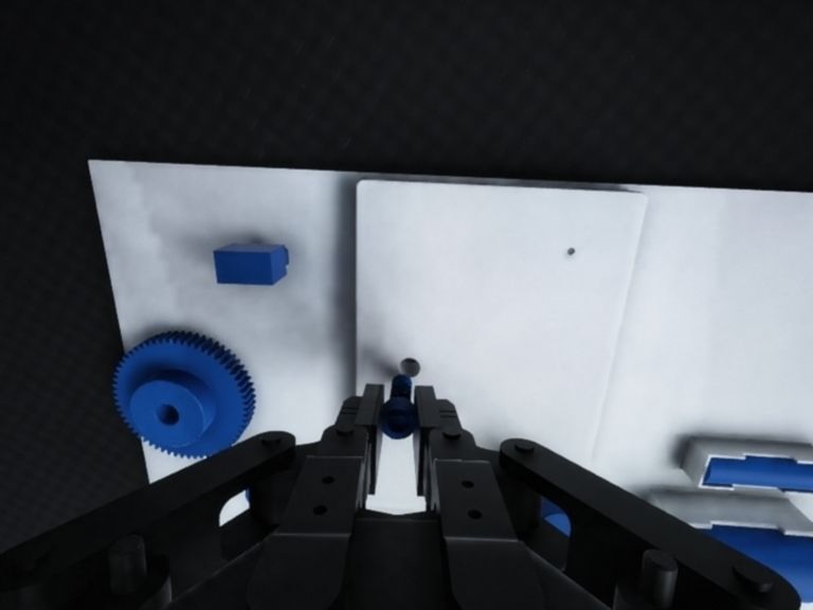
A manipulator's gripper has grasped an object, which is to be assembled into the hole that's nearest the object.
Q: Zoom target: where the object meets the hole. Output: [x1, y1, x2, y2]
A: [350, 340, 460, 450]
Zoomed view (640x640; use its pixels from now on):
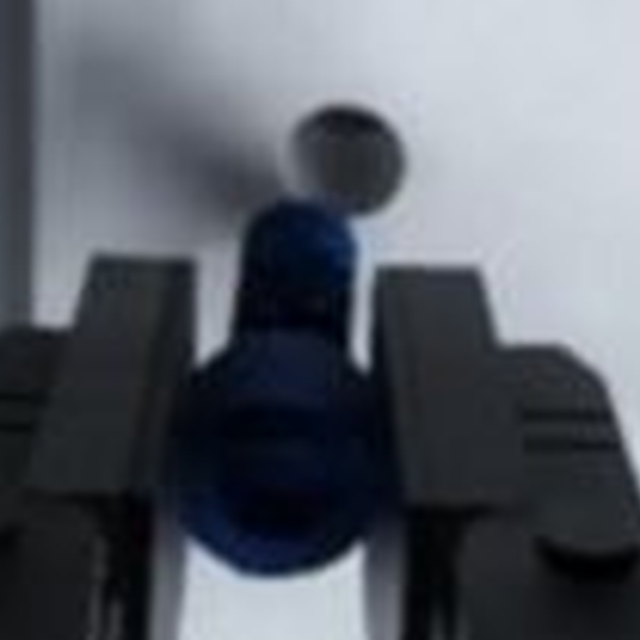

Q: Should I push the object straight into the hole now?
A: Not yet. Shift the object 2.4 mm right and 4.4 mm closer to the camera. Then push it straight in.

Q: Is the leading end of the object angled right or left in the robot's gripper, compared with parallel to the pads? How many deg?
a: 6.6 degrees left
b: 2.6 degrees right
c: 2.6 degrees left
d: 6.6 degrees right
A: b
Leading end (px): (299, 248)
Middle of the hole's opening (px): (342, 163)
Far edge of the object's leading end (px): (294, 299)
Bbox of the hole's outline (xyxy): [280, 106, 404, 218]
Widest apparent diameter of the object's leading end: 118 px
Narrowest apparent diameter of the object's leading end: 101 px
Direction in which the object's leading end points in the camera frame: [0.04, -0.34, 0.94]
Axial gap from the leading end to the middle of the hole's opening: 5.3 mm
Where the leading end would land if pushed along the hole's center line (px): (304, 213)
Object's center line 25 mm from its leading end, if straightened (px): (273, 451)
